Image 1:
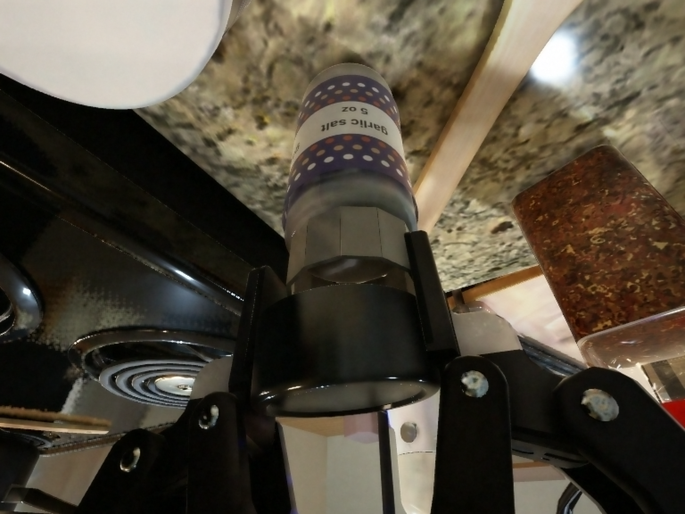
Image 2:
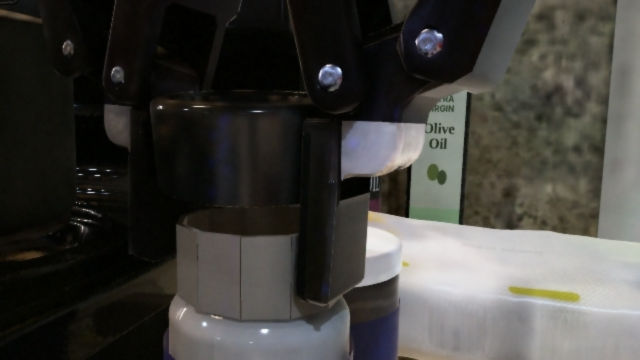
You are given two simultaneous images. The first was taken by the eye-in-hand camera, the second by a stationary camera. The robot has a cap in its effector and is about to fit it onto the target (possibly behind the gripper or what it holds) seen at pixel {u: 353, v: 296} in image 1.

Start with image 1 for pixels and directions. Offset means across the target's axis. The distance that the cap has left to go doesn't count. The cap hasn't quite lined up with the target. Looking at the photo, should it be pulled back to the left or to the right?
It should be pulled back to the right.

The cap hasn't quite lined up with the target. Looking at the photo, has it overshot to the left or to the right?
It has overshot to the left.

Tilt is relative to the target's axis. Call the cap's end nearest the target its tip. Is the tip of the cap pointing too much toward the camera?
Yes

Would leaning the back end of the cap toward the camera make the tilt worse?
No

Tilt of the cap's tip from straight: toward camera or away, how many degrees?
Toward, 6°

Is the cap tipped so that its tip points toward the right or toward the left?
Its tip points toward the left.
